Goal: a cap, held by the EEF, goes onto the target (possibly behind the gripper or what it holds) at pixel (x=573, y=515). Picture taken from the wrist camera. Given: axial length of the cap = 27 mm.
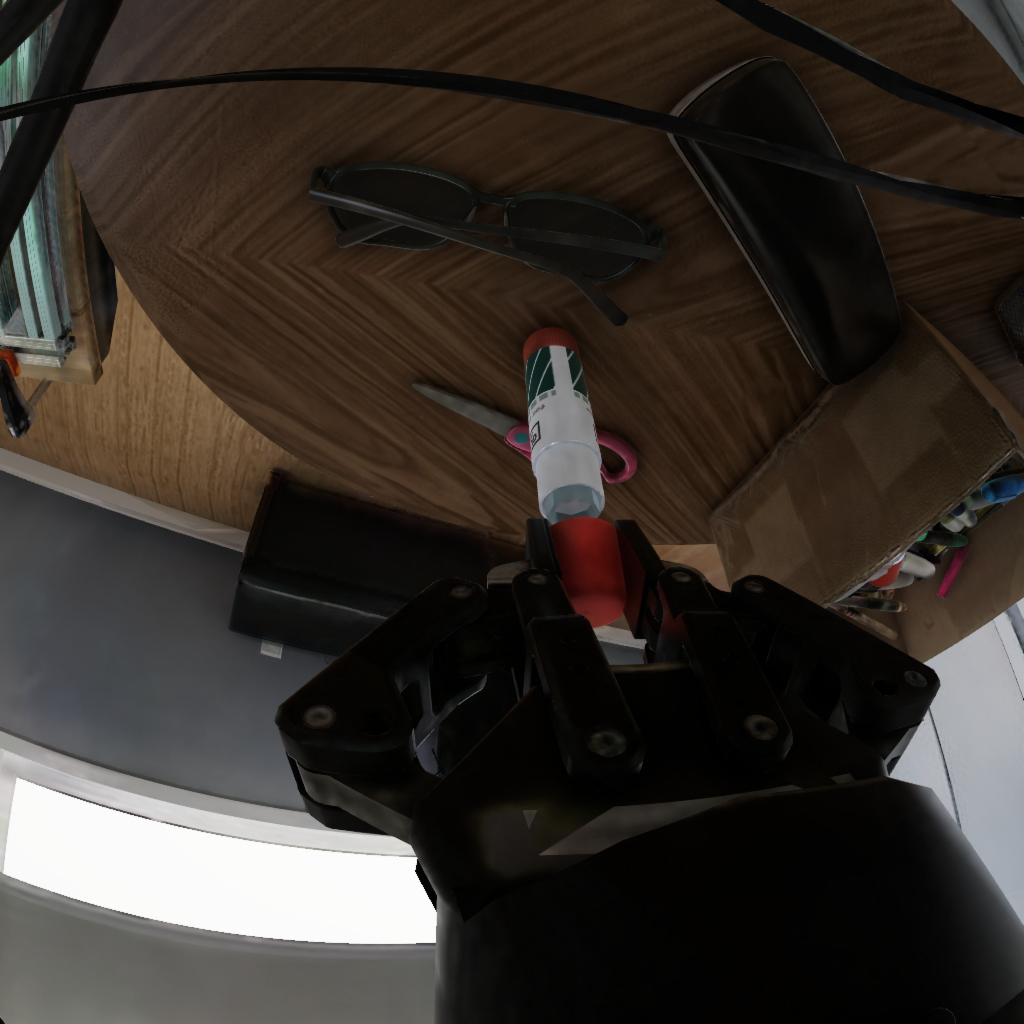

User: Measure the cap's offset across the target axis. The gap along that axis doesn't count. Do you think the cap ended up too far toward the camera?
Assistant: Yes
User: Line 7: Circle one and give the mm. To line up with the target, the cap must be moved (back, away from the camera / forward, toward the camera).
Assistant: Back, away from the camera, 2.6 mm
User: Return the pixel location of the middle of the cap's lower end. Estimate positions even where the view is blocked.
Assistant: (578, 541)
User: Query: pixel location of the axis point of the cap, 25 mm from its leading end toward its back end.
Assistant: (586, 607)
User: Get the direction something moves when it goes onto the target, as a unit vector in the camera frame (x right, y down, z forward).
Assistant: [-0.03, -0.78, 0.62]
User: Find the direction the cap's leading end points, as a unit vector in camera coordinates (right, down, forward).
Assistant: [-0.03, -0.78, 0.63]
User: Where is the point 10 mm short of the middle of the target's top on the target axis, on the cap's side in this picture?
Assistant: (576, 538)
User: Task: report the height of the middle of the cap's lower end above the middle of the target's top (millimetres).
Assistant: 12.9 mm
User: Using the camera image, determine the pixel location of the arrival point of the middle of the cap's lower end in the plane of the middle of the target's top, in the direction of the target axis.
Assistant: (574, 510)
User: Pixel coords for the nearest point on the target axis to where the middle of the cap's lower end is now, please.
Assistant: (577, 545)
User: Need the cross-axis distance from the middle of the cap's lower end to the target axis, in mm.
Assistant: 2.7 mm
